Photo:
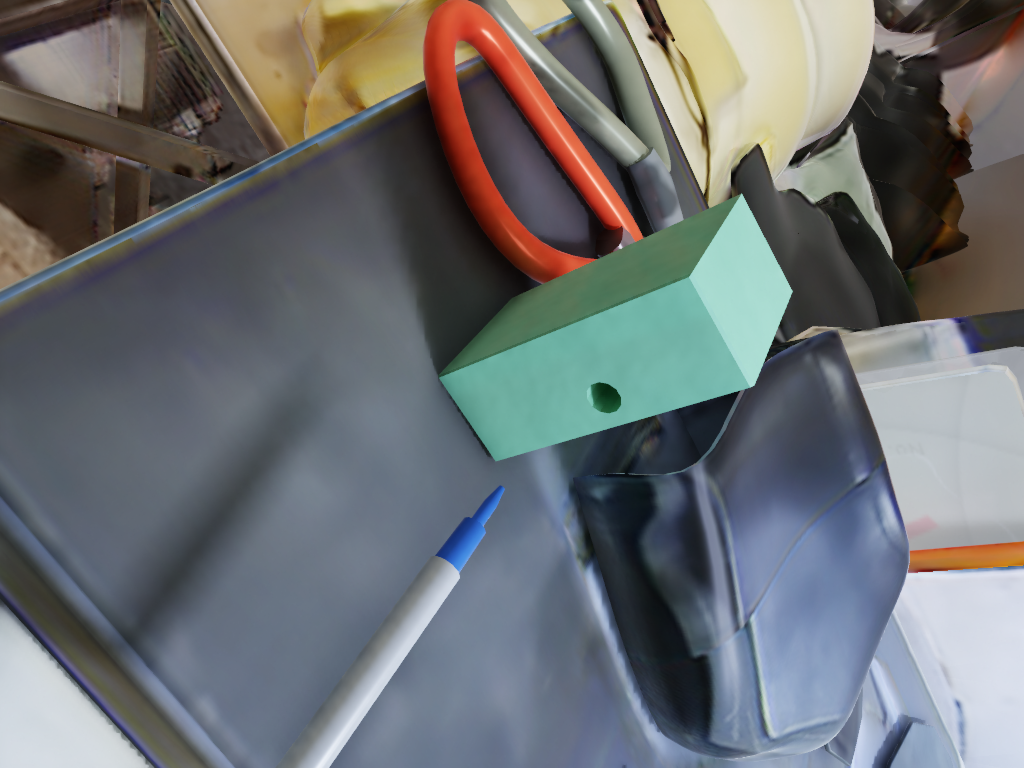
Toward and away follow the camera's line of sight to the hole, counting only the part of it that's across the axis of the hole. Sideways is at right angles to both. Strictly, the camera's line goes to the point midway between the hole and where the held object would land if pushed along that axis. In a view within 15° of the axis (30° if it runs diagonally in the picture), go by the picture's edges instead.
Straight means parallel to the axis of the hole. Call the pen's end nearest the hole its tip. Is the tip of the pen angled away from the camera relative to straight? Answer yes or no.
no
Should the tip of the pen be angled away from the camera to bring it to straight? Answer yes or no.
yes
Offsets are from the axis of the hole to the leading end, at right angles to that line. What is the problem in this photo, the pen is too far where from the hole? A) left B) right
A
